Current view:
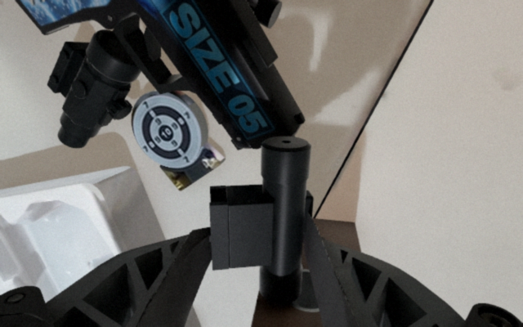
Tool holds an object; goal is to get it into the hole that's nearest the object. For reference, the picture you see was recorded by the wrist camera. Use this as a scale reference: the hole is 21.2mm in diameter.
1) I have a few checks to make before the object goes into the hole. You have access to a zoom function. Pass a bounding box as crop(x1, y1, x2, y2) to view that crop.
crop(130, 77, 380, 327)
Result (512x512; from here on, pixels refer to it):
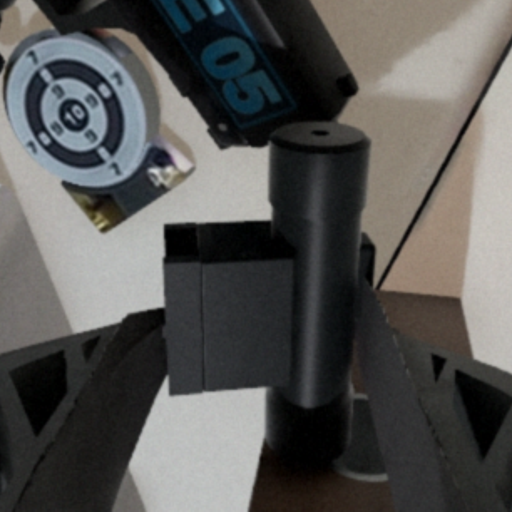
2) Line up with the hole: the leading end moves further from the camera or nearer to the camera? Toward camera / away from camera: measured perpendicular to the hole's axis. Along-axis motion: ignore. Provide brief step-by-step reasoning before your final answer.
Leading end at (307, 436), hole at (364, 433)
Gap along the axis ≈ 1.4 mm
Pushed straight in, it lands at (307, 442)
Its miss has a component of 15.3 px nearer to the camera
Scale that way ≈ 3.6 px/mm
Offset = 15.3 / 3.6 = 4.2 mm
Final answer: Further
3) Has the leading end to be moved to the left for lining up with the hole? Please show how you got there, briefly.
Leading end at (307, 436), hole at (364, 433)
Gap along the axis ≈ 1.4 mm
Pushed straight in, it lands at (307, 442)
Its miss has a component of 56.6 px to the left
Scale that way ≈ 4.91 px/mm
Offset = 56.6 / 4.91 = 11.5 mm
Final answer: No
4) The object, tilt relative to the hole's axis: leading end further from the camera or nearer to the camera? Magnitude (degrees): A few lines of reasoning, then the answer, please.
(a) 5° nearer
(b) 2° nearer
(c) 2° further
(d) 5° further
Leading end at (307, 436)
50 mm back along its center line: (316, 209)
If it were straight, that would be at (318, 213)
The difference has a component of 4.0 px further from the camera
At about 2.41 px/mm, that's 4.0 / 2.41 = 1.7 mm
Its rear end leans asin(1.7 / 50) = 2° that way, so its leading end points nearer to the camera
Final answer: b
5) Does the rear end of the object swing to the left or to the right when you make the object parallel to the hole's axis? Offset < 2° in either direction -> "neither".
neither
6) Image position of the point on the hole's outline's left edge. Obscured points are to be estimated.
(313, 427)
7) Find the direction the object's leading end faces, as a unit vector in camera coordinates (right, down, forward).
[-0.01, 0.94, 0.34]
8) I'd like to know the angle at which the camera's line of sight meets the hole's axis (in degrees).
47
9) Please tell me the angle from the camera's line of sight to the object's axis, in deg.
48
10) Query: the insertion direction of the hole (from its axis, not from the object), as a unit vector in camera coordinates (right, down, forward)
[-0.02, 0.93, 0.37]
